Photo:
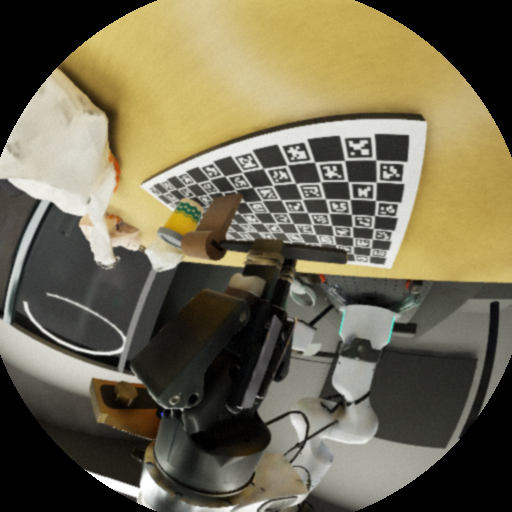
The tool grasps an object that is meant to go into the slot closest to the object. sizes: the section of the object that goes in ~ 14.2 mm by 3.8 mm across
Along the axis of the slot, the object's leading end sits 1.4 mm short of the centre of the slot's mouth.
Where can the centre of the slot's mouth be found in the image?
(217, 245)

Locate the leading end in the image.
(222, 245)

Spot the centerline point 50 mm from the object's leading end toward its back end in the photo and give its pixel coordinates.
(269, 249)

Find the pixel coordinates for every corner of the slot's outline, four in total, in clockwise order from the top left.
(212, 238), (223, 247), (221, 252), (209, 243)

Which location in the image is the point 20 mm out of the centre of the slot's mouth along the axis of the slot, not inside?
(233, 246)

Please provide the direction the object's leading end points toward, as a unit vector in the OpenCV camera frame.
[-0.79, -0.10, 0.61]

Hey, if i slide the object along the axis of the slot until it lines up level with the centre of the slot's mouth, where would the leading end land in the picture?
(221, 245)

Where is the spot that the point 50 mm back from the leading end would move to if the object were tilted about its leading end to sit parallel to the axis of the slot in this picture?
(270, 248)

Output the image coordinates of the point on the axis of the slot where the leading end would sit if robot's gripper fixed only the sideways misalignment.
(218, 245)

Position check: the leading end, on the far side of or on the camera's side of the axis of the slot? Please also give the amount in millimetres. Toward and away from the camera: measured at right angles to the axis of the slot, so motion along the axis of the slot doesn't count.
Far side, 5 mm

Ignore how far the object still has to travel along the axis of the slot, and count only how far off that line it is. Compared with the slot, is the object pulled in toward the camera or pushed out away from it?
Pushed out

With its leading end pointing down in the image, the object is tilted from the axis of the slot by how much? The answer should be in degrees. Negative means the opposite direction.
-1

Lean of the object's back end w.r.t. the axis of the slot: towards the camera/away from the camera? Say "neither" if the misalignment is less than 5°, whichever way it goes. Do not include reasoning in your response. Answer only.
neither

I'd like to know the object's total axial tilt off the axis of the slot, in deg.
1°
